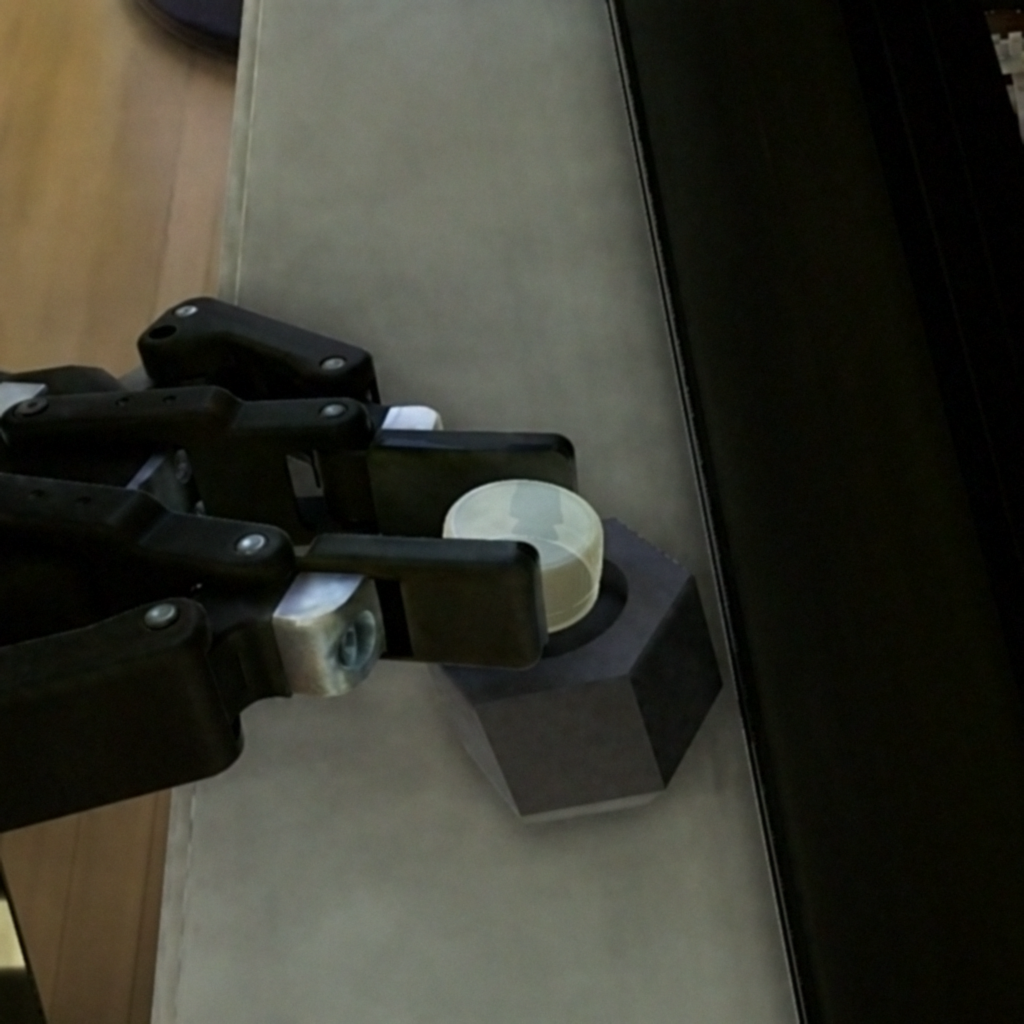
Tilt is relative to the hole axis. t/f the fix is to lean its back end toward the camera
false
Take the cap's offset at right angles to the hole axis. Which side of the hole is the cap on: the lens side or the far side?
the lens side
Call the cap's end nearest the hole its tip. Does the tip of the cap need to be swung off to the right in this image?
Yes.
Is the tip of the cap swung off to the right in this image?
No.
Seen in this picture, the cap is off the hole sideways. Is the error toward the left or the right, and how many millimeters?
Toward the left, 3.5 mm
